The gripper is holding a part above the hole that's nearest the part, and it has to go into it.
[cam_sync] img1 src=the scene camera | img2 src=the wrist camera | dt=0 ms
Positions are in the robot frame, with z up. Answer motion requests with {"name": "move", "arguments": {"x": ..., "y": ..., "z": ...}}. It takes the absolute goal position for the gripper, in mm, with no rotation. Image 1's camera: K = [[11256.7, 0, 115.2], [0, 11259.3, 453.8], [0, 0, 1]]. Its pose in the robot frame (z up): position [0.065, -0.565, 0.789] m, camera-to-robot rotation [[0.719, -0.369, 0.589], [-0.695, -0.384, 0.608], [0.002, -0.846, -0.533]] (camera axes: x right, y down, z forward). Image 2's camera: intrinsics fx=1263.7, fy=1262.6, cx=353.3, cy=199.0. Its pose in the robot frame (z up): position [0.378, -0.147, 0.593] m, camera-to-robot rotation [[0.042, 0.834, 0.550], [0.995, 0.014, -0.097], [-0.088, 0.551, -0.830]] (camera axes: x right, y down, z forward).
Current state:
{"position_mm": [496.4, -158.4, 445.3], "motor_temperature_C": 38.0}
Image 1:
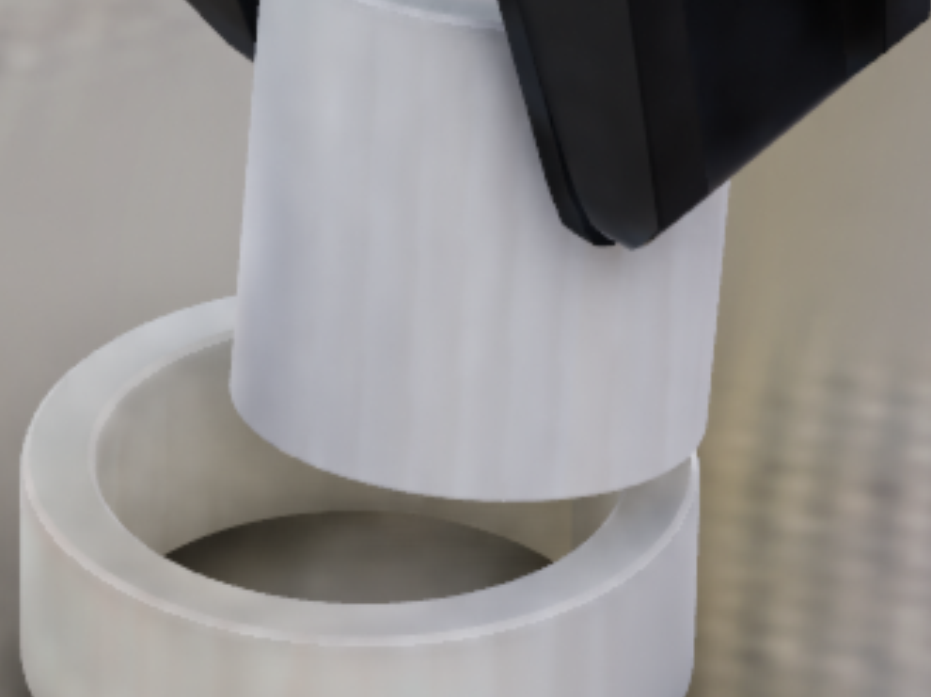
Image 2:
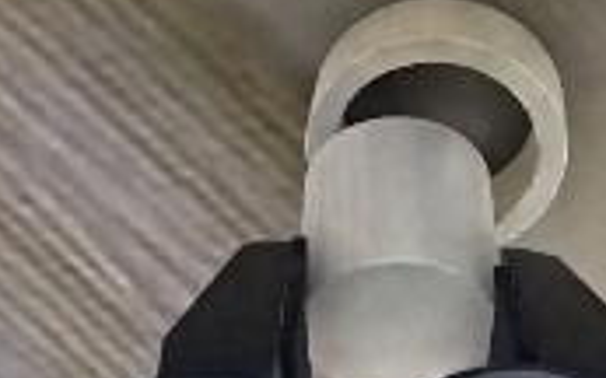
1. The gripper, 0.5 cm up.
{"name": "move", "arguments": {"x": 496.4, "y": -158.4, "z": 450.3}}

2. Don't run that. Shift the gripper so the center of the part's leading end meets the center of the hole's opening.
{"name": "move", "arguments": {"x": 493.0, "y": -152.6, "z": 440.8}}
